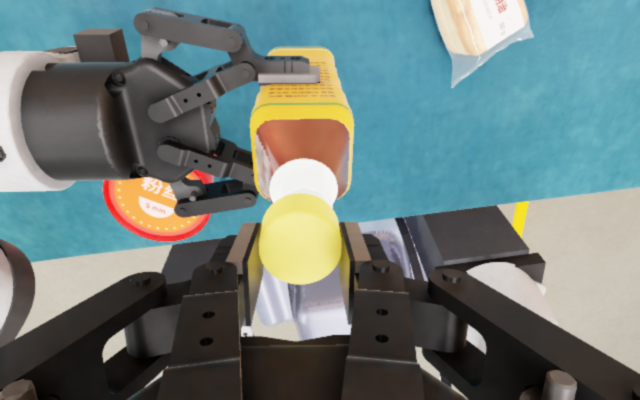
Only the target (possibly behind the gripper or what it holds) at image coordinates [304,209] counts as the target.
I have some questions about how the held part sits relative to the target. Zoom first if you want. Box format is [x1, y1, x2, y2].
[250, 130, 390, 270]
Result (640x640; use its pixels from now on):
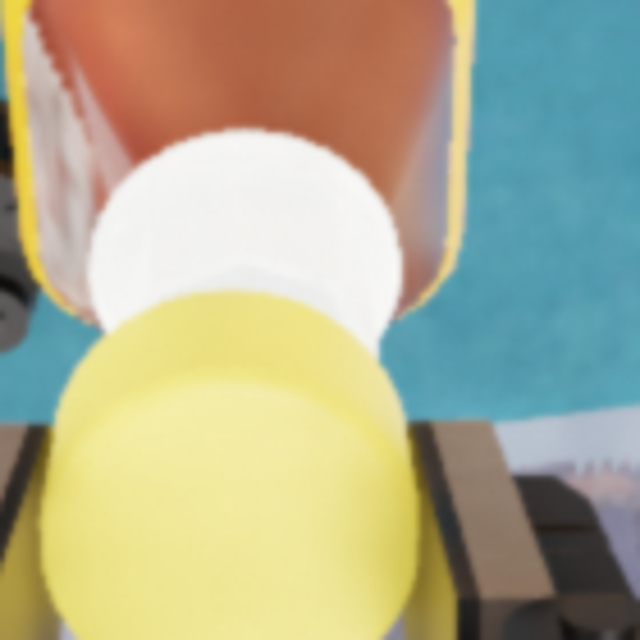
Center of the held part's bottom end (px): (230, 453)
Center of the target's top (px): (247, 364)
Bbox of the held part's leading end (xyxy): [52, 289, 406, 606]
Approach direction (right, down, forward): [-0.04, -0.53, 0.85]
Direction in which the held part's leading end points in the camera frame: [-0.05, -0.37, 0.93]
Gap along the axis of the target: 20.3 mm
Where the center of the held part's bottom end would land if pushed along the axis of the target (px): (229, 329)
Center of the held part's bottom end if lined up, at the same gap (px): (250, 490)

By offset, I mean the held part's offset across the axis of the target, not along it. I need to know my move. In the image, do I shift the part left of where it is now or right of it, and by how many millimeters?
Right of it, 1.7 mm

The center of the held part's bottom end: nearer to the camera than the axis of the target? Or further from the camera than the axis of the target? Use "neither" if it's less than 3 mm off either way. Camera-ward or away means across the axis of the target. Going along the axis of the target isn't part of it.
Nearer

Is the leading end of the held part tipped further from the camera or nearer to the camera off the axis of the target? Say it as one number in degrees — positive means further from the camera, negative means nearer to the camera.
10

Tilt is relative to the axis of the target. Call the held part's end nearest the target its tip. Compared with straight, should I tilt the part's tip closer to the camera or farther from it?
Closer to the camera.
